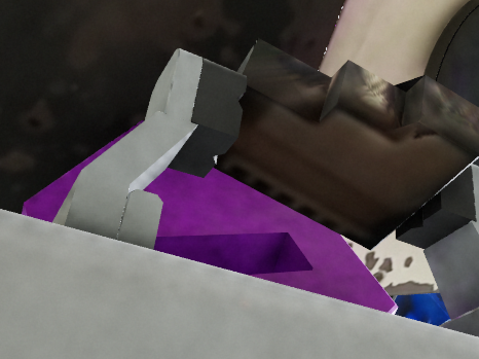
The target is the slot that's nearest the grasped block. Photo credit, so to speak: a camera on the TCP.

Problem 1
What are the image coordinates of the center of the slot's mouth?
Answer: (218, 254)

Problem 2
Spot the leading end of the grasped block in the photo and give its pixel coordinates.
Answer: (290, 183)

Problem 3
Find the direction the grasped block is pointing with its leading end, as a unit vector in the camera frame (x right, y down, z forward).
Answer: [-0.52, 0.60, 0.61]

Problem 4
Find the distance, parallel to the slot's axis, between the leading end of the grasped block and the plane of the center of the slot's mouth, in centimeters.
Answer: 2.91 cm

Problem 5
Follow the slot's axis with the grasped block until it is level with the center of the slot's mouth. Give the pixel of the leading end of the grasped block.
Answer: (256, 278)

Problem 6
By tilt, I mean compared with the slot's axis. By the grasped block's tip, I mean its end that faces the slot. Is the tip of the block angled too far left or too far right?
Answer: Too far left

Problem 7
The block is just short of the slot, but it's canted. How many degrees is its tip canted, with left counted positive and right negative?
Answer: +14°

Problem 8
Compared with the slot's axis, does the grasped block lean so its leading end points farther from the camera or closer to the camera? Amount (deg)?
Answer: Farther, 18°

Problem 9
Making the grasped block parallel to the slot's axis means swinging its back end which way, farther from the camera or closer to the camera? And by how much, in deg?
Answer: Farther, 18°

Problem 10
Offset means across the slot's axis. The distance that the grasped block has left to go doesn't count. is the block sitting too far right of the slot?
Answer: yes

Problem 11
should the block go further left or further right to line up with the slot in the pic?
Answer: further left

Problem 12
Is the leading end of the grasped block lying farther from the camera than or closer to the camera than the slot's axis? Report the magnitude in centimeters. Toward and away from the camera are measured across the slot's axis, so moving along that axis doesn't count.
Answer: Closer, 0.50 cm

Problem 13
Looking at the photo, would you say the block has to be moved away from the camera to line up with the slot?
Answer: Yes

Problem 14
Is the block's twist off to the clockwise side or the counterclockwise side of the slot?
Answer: clockwise

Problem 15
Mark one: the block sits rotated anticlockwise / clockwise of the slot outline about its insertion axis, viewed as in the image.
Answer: clockwise

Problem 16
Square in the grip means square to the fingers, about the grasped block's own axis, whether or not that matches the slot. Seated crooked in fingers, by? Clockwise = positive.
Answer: +13°
